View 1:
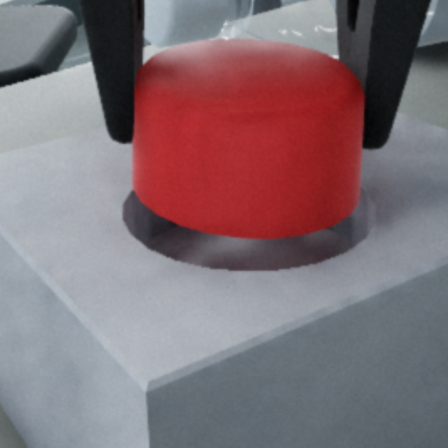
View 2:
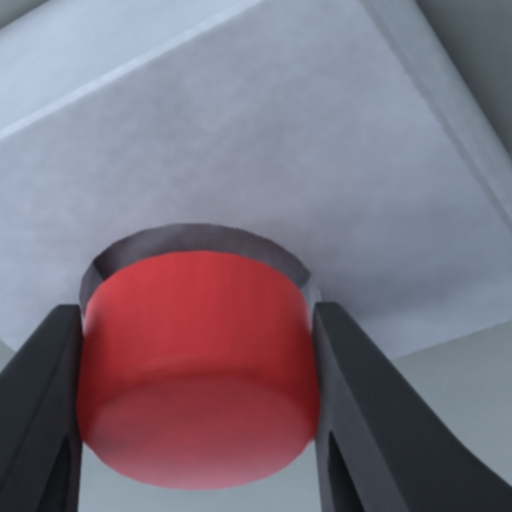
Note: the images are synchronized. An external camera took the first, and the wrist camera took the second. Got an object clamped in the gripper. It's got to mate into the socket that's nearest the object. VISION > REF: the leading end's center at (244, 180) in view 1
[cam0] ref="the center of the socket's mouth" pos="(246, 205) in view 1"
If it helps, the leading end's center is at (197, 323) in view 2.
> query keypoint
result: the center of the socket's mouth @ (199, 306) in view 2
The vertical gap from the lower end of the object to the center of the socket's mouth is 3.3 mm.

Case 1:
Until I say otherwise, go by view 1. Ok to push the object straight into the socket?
Not yet. Tilt the object's rear end 4 degrees left, pivoting on its leading end. Then push it straight in.

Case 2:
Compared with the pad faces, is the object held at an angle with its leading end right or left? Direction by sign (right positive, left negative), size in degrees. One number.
0
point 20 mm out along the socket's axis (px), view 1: (240, 62)
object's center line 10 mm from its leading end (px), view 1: (245, 110)
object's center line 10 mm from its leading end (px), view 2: (198, 392)
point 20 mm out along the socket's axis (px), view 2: (192, 444)
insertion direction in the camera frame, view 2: [0.05, -0.59, 0.81]
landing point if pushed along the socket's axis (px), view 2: (198, 304)
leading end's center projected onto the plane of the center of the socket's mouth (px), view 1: (245, 203)

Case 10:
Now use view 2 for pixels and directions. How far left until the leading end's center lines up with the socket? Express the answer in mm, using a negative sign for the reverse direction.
-0.2

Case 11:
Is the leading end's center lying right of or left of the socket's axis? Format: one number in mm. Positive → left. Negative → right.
0.2
